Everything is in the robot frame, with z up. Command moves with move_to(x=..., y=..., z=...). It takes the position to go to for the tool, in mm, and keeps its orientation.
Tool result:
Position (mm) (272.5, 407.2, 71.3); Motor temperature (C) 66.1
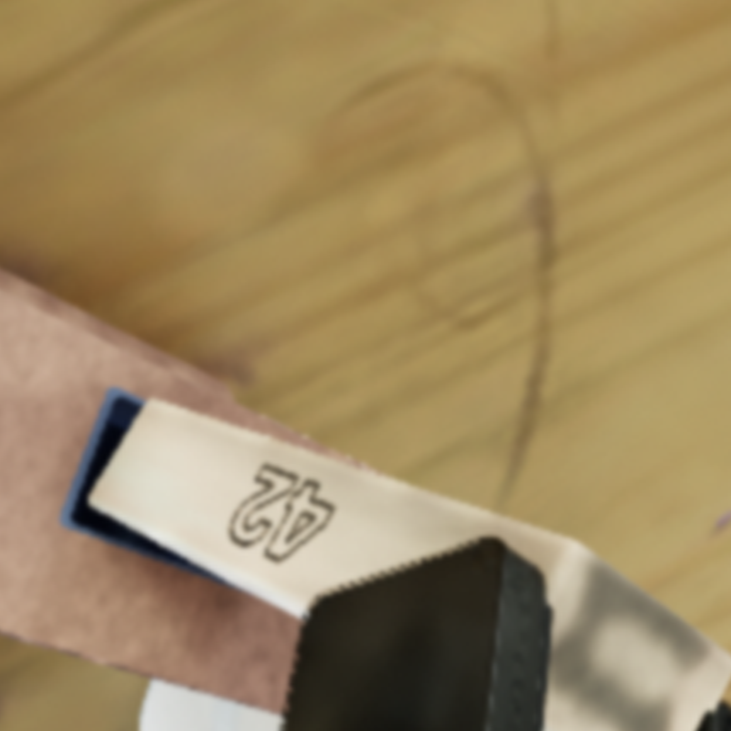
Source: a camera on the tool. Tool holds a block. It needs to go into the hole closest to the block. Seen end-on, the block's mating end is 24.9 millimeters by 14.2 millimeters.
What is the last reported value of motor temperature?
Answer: 66.1 C
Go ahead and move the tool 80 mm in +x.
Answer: move_to(x=352.5, y=407.2, z=71.3)
